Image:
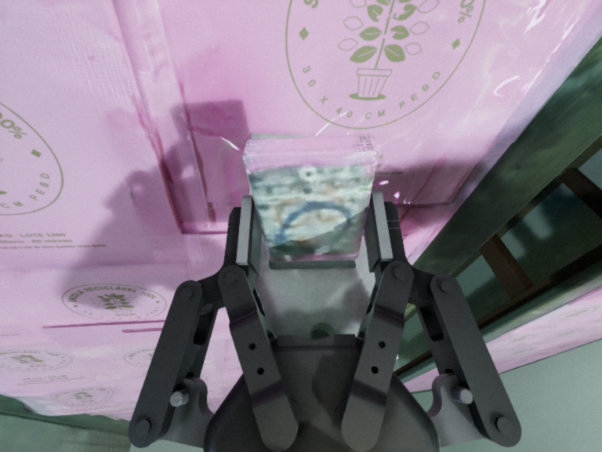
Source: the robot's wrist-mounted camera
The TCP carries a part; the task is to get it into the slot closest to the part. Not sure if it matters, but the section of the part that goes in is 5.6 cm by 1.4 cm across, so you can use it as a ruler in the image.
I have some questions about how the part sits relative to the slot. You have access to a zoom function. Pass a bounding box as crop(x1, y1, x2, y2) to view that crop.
crop(190, 120, 400, 330)
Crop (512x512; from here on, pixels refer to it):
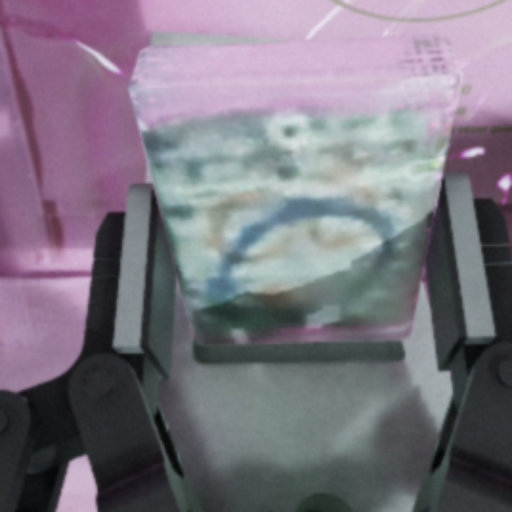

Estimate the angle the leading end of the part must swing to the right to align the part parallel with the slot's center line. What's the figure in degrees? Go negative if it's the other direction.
-10

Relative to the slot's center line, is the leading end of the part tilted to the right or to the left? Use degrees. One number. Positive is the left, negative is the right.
-10

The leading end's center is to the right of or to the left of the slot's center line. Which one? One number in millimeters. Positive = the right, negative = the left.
-0.6

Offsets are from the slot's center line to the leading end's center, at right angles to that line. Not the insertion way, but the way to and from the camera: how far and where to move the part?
1.4 mm closer to the camera

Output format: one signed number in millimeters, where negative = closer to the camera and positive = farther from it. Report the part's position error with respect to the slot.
1.4

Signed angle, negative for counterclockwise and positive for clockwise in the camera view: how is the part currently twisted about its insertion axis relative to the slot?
5°

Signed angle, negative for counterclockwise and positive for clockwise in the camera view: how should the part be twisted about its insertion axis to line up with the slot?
-5°

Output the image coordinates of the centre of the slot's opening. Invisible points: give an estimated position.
x=299, y=338

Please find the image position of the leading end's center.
x=301, y=324

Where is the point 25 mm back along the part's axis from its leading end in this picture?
x=299, y=264

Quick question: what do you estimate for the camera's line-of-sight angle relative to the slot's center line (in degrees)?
34

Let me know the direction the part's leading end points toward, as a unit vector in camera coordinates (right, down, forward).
[0.05, 0.64, 0.77]

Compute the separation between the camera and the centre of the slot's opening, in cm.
18.3 cm

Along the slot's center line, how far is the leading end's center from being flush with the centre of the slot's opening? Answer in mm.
4.7 mm

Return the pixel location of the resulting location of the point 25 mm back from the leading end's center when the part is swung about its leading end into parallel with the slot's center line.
x=318, y=264

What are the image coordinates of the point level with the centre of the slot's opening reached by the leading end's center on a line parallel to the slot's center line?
x=298, y=333
